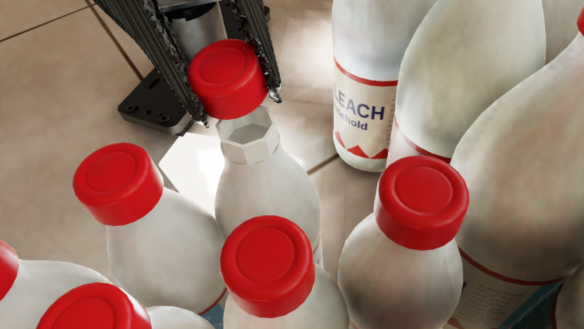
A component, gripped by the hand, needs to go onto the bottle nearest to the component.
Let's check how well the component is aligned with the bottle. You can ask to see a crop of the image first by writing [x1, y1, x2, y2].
[170, 20, 300, 150]
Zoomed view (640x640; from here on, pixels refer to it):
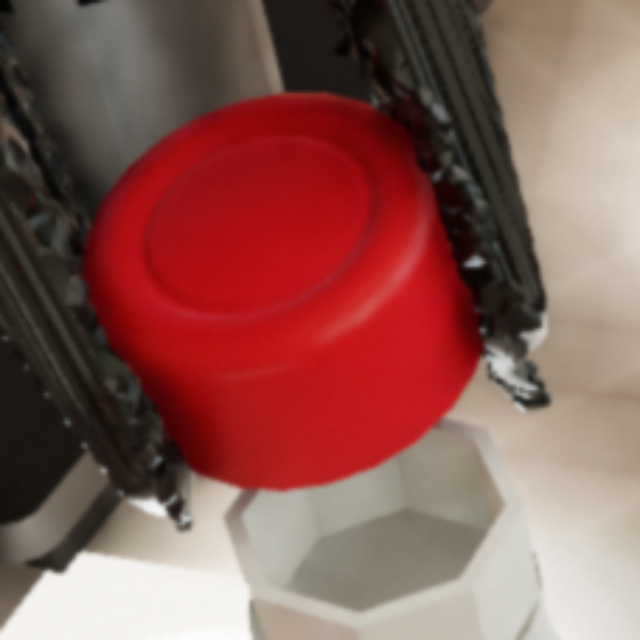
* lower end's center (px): (313, 344)
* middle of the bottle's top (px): (372, 510)
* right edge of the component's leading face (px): (484, 285)
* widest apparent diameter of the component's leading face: 362 px
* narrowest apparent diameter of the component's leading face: 262 px
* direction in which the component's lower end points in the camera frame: [0.19, 0.50, 0.85]
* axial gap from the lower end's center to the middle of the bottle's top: 5.5 mm
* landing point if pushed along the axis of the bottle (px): (326, 393)
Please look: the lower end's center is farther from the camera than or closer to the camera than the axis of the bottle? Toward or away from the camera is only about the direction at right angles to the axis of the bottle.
farther
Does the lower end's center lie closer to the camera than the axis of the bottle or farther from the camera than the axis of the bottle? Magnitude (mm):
farther, 14.5 mm
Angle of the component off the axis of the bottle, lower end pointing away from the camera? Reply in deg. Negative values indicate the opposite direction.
5
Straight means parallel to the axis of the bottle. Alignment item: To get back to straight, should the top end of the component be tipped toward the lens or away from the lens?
The top end should be tipped 5° away from the lens.
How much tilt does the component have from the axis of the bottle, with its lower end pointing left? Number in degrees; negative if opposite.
-8
